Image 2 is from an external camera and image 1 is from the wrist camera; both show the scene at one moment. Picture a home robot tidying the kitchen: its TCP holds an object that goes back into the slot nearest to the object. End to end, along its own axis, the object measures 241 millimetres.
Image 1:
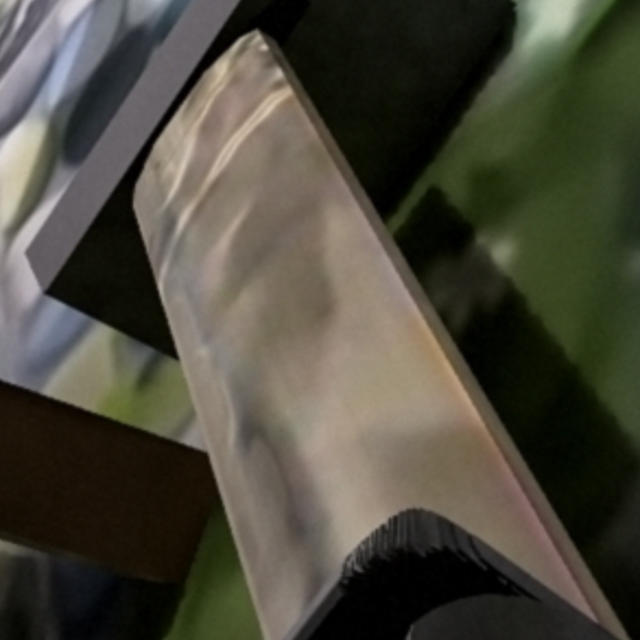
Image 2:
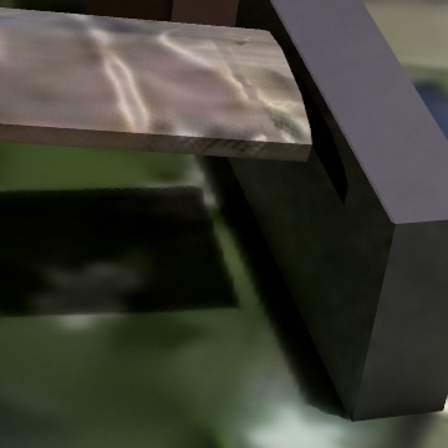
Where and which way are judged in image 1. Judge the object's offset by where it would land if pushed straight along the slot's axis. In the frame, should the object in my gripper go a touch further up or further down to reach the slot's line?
up
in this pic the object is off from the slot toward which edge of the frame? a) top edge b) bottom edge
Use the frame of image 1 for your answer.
b
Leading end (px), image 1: [195, 118]
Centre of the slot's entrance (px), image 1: [230, 84]
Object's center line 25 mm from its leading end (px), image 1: [213, 160]
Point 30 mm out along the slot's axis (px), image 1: [272, 132]
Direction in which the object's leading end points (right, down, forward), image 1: [-0.21, -0.41, 0.89]
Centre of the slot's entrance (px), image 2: [314, 124]
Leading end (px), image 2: [286, 86]
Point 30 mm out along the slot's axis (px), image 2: [186, 131]
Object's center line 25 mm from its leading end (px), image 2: [180, 78]
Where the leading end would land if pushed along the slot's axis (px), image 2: [303, 85]
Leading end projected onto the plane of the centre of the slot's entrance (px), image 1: [190, 112]
